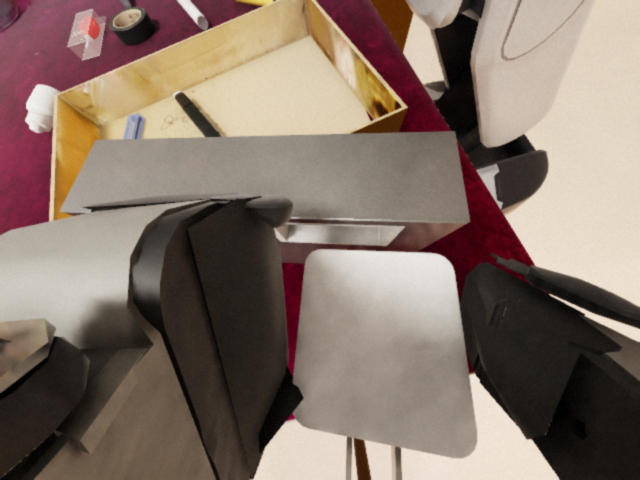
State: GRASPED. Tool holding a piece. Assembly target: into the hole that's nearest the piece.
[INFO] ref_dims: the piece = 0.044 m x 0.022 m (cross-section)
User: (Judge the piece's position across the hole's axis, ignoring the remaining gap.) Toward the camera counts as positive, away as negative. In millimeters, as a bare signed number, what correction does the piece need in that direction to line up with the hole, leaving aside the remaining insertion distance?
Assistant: -7.0
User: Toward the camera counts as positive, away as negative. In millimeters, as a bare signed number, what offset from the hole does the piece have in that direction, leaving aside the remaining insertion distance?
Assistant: 7.0
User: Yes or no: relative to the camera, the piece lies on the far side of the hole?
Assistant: No
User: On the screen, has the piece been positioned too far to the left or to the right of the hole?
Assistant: It has been positioned too far to the right.
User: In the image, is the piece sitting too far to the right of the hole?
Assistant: Yes
